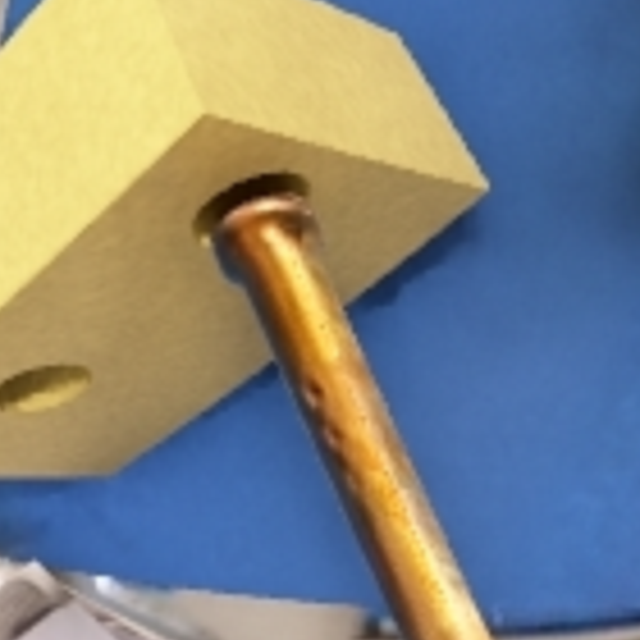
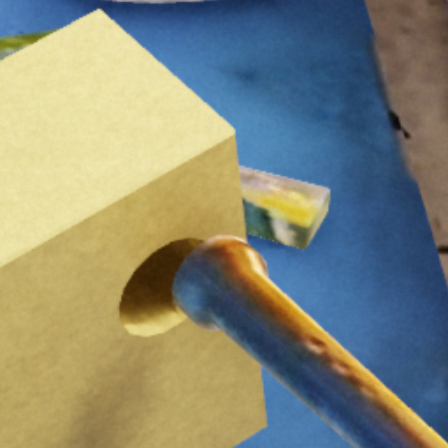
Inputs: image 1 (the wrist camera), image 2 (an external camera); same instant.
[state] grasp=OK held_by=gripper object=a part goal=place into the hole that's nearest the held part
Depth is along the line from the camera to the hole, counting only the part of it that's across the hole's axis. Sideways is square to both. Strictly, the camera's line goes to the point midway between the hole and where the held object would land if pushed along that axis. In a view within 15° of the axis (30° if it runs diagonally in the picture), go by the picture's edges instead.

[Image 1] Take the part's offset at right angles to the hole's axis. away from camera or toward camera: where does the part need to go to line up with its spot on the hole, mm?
away from camera, 7.0 mm

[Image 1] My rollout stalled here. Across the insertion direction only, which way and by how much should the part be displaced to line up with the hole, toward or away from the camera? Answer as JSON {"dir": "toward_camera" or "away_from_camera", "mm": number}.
{"dir": "away_from_camera", "mm": 7.0}

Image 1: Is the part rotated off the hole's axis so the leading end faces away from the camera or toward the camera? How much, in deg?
2 deg away

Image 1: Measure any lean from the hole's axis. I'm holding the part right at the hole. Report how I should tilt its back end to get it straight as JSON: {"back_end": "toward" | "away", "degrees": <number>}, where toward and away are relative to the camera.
{"back_end": "away", "degrees": 2}
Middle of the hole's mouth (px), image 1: [251, 211]
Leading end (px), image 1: [258, 219]
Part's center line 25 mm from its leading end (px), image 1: [325, 372]
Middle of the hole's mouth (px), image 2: [168, 287]
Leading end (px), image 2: [205, 269]
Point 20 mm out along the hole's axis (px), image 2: [241, 359]
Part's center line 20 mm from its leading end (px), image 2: [282, 338]
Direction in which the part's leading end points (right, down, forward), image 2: [-0.63, -0.50, 0.59]
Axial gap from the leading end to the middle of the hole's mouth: 5.4 mm
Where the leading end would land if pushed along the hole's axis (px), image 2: [186, 250]
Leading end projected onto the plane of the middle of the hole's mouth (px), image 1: [244, 188]

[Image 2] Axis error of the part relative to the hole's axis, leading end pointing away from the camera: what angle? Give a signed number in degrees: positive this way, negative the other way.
2

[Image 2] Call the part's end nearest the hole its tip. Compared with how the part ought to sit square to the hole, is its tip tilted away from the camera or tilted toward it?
Away from the camera
